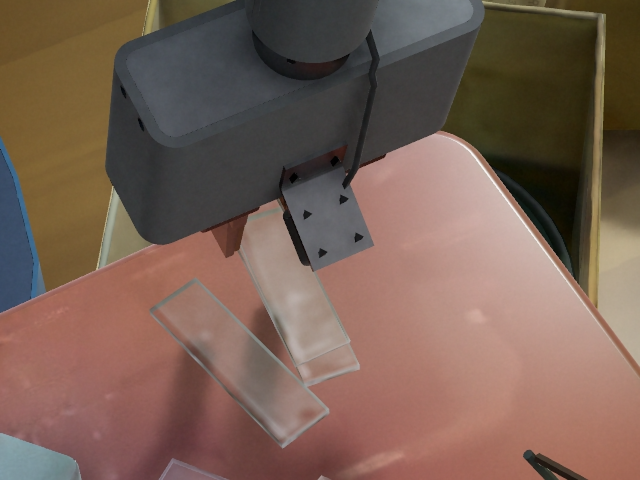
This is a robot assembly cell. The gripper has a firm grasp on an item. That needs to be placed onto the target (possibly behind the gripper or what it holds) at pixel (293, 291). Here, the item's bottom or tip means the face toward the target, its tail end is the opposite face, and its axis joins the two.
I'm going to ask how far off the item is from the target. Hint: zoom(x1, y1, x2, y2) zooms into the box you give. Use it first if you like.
zoom(110, 40, 500, 430)
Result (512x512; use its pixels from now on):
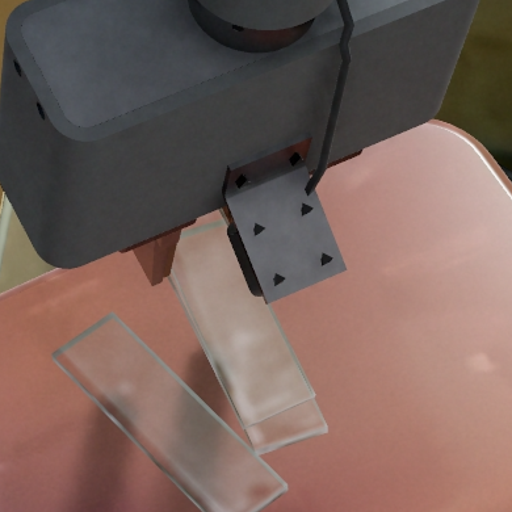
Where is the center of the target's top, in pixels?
[241, 330]
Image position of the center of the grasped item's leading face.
[215, 288]
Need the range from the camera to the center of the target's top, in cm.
99.1 cm
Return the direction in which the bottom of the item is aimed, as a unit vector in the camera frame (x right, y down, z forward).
[-0.18, 0.31, 0.93]
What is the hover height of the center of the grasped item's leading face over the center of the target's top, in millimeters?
20.2 mm
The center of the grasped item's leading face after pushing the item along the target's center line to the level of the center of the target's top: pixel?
[218, 323]
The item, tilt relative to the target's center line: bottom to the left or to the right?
left
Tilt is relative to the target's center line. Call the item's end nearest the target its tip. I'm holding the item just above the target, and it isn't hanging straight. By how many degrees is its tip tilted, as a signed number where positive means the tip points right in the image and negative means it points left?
-11°
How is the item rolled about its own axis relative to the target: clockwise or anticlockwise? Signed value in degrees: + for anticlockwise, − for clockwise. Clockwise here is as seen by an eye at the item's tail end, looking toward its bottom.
7
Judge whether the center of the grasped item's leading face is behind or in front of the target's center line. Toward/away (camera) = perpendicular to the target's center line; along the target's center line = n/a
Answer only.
behind
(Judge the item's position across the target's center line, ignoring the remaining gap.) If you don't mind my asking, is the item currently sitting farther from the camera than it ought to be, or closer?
farther
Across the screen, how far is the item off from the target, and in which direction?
7.3 mm to the left
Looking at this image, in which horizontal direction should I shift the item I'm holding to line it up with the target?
To the right.
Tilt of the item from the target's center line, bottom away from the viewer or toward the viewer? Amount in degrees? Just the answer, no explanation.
away, 19°
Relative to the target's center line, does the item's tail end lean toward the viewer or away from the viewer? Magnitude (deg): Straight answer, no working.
toward, 19°
